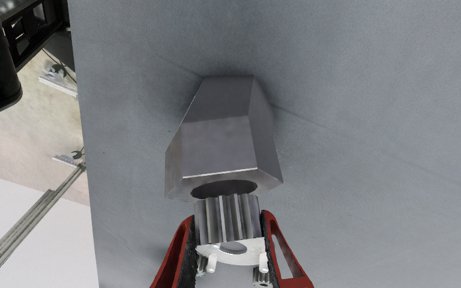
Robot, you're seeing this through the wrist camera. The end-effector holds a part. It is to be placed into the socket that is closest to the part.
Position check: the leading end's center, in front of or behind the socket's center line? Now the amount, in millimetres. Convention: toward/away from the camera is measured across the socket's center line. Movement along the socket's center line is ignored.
Unclear from this view: somewhere between 0.0 mm and 10.0 mm behind. A closer look or another angle would help.
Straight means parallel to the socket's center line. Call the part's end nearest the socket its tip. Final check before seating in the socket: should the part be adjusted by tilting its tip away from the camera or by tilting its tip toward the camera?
It should be adjusted by tilting its tip 4° away from the camera.
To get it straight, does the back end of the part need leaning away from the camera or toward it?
Toward the camera
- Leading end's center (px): [225, 200]
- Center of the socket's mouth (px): [224, 190]
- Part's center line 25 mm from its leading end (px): [230, 240]
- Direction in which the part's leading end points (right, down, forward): [-0.12, -0.91, 0.39]
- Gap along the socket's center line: 4.5 mm
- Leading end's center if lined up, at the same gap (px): [225, 197]
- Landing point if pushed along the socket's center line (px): [225, 193]
